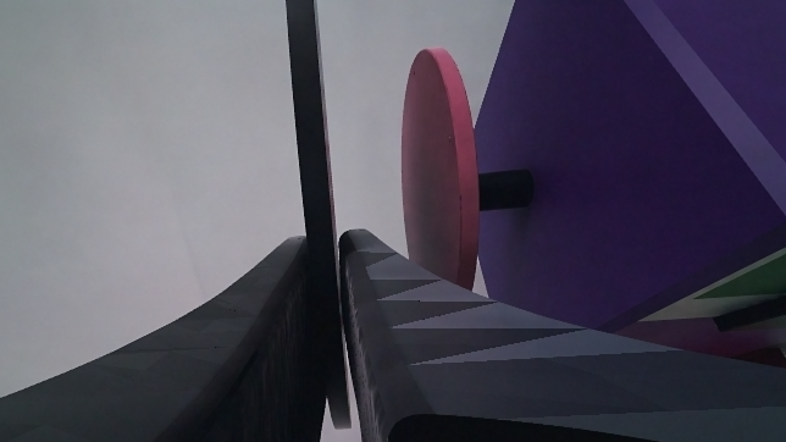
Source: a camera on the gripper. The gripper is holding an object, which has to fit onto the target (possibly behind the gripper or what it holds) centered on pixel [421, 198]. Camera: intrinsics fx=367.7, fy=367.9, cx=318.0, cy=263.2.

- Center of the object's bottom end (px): (332, 189)
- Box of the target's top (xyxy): [401, 48, 460, 330]
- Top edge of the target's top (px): (414, 57)
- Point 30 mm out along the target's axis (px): (328, 207)
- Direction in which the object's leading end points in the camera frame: [0.99, -0.08, -0.06]
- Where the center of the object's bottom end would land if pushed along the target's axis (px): (416, 181)
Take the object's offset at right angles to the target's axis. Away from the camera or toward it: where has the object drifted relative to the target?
Away from it
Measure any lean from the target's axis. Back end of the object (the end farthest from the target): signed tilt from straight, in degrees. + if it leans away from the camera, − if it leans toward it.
-2°
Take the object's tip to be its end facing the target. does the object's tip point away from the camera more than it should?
yes
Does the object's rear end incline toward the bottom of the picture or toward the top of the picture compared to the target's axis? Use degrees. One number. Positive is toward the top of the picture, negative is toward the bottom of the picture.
0
